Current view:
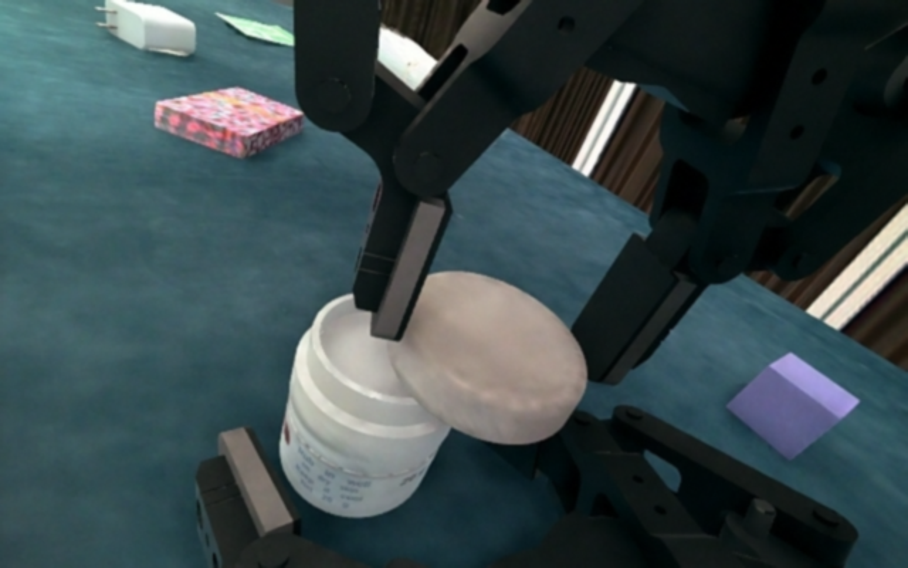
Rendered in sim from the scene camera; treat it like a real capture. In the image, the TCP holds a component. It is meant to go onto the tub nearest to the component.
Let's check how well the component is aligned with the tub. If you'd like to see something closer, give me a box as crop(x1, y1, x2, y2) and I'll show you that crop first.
crop(170, 28, 710, 568)
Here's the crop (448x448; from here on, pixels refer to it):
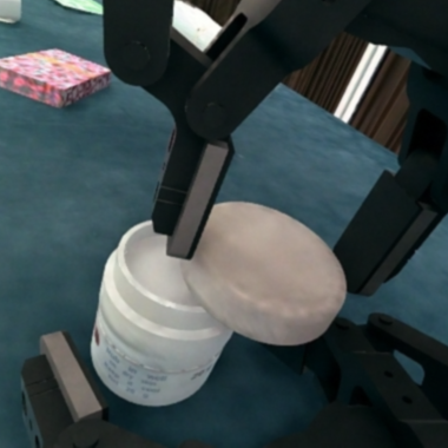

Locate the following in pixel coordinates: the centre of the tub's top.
(186, 259)

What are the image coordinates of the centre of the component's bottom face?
(258, 275)

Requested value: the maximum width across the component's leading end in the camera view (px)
167 px

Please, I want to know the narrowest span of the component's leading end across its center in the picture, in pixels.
104 px

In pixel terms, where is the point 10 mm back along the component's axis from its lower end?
(270, 253)

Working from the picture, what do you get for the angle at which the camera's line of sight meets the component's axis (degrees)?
52°

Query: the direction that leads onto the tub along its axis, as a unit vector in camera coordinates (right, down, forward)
[-0.33, 0.80, 0.50]

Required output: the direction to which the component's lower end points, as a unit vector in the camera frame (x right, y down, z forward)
[-0.34, 0.79, 0.51]

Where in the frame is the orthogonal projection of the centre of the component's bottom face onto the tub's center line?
(187, 255)

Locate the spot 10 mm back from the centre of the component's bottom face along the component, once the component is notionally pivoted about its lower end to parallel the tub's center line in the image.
(269, 253)

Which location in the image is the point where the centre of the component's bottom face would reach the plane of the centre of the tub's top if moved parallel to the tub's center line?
(256, 278)

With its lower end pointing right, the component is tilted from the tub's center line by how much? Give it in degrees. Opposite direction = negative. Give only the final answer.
-1

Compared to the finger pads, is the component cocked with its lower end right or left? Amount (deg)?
Right, 1°

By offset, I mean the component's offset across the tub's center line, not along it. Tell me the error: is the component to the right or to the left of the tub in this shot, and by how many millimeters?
To the right, 24.4 millimeters

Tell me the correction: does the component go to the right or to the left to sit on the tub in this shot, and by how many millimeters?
To the left, 24.4 millimeters

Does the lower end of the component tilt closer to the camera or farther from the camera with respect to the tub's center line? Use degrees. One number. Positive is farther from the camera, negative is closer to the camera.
+1
